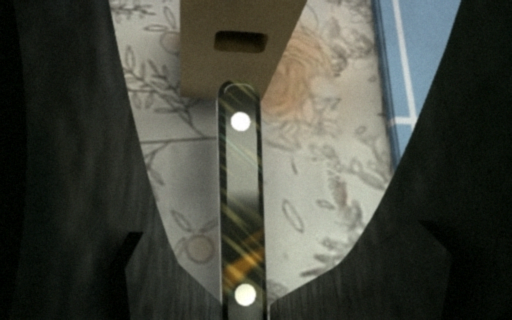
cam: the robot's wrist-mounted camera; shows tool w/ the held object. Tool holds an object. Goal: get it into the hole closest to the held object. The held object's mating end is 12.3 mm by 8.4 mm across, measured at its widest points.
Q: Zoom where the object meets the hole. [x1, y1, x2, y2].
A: [130, 10, 370, 250]
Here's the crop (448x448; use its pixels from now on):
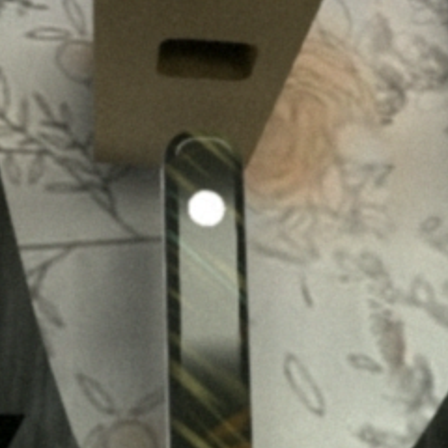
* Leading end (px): (201, 136)
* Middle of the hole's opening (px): (206, 60)
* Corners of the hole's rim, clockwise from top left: (160, 36), (261, 44), (248, 81), (155, 75)
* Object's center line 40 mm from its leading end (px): (208, 393)
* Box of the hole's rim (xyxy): [155, 36, 261, 81]
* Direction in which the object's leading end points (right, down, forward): [-0.03, -0.98, 0.20]
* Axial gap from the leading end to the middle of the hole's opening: 9.1 mm
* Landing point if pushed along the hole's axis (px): (200, 84)
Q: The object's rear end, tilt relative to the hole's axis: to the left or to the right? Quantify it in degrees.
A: Right, 1°
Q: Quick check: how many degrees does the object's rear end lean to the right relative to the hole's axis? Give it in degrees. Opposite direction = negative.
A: 1
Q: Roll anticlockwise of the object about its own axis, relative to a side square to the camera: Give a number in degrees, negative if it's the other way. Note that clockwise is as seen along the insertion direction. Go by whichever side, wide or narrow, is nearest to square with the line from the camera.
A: -7
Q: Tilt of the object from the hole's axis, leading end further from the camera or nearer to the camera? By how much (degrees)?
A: Nearer, 4°
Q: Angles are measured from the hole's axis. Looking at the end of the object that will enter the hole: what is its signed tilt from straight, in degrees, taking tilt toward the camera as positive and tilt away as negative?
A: 4°
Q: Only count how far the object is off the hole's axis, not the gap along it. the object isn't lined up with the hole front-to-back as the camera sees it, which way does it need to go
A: forward, toward the camera
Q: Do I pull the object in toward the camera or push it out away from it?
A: Pull it in toward the camera, 7.2 mm.
